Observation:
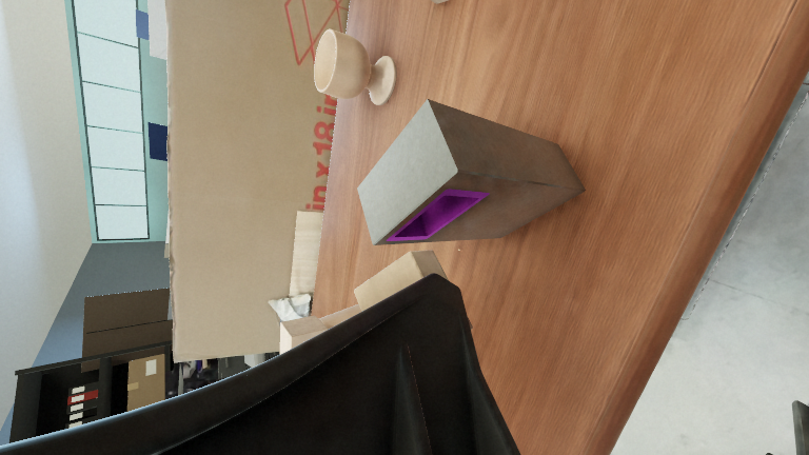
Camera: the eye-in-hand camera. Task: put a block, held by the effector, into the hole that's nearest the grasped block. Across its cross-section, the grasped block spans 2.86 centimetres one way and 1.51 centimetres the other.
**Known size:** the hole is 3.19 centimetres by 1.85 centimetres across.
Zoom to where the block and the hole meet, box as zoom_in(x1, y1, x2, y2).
zoom_in(260, 60, 570, 370)
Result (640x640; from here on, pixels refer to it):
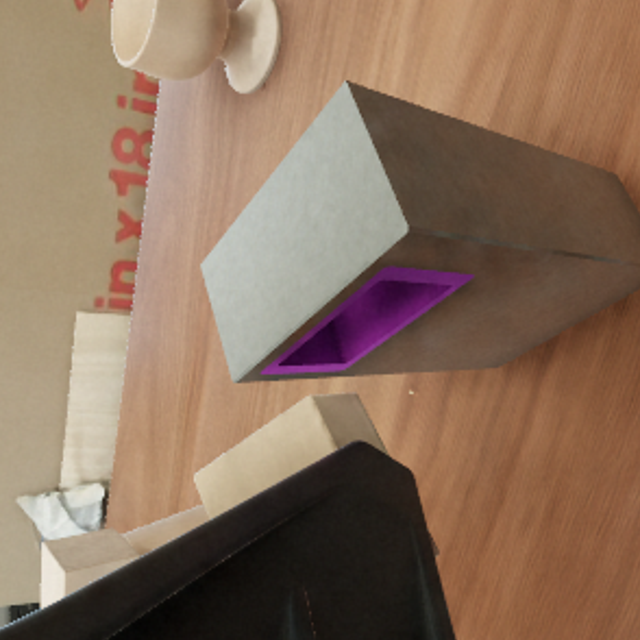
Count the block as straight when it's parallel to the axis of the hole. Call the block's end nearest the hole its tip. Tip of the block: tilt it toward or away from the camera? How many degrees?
Away, 2°
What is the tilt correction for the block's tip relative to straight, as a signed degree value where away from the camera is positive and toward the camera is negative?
+2°
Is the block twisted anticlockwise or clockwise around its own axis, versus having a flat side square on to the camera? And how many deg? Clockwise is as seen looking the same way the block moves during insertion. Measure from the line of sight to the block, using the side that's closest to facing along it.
36° anticlockwise
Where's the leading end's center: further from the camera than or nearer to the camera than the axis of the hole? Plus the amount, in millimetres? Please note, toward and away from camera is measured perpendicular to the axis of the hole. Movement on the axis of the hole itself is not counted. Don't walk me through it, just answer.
4.5 mm nearer
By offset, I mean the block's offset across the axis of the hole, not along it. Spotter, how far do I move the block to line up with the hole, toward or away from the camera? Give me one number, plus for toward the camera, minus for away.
-4.5 mm
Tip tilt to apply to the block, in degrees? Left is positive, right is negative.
-8°
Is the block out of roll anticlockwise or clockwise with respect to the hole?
Clockwise
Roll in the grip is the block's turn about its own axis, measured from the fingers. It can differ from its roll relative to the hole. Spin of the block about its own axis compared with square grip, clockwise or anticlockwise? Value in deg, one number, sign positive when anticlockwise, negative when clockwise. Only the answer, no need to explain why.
-6
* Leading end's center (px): [273, 433]
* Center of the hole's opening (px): [360, 327]
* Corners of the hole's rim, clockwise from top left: [276, 366], [380, 279], [454, 285], [346, 363]
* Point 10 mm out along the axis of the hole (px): [378, 376]
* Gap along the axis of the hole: 15.0 mm
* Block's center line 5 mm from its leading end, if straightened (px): [281, 461]
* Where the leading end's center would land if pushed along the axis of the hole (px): [250, 354]
